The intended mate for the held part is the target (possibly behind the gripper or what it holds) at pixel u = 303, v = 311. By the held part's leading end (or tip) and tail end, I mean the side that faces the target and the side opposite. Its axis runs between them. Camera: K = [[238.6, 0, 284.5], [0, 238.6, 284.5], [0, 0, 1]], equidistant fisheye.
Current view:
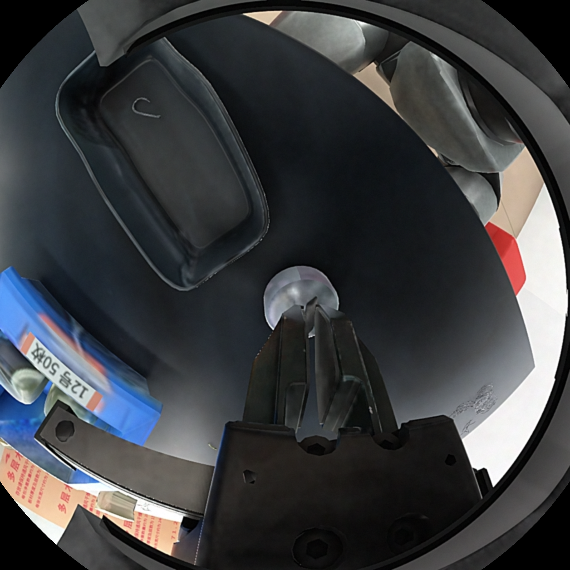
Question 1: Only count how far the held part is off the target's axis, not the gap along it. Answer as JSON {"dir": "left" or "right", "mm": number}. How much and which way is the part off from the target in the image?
{"dir": "right", "mm": 3}
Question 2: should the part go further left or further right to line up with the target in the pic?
further left
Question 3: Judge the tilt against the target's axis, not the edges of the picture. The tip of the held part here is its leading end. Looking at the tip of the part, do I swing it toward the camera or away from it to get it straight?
Toward
